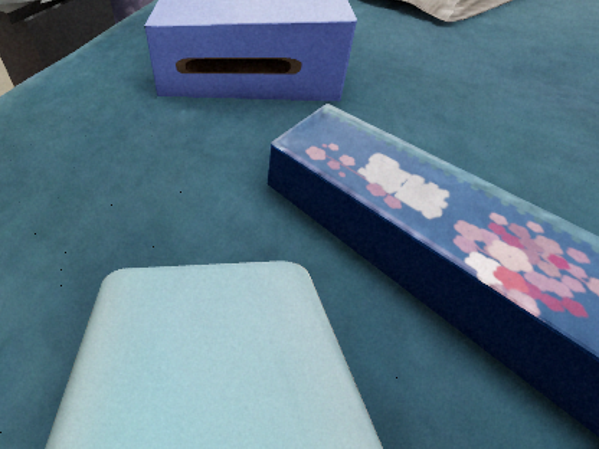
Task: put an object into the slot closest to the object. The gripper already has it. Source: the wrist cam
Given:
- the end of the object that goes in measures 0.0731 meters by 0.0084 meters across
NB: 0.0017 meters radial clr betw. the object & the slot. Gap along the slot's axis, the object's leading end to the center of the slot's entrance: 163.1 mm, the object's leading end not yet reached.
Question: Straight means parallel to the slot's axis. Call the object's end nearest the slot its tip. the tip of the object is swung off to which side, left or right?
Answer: left
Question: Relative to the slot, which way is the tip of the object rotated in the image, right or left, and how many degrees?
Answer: Left, 7 degrees
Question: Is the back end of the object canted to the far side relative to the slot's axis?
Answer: No
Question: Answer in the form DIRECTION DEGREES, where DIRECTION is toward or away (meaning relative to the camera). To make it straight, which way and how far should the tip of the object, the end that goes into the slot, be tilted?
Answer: toward 24
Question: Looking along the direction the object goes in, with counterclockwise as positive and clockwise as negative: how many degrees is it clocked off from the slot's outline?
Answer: 2°
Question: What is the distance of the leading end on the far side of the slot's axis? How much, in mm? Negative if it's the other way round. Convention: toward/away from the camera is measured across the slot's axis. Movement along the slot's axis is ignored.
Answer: -14
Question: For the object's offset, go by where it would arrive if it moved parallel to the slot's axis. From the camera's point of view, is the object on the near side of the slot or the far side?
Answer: The near side.
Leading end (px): (202, 268)
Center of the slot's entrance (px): (236, 65)
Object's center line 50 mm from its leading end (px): (208, 419)
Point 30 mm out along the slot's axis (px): (233, 89)
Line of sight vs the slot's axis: 32 deg
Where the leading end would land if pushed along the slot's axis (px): (231, 48)
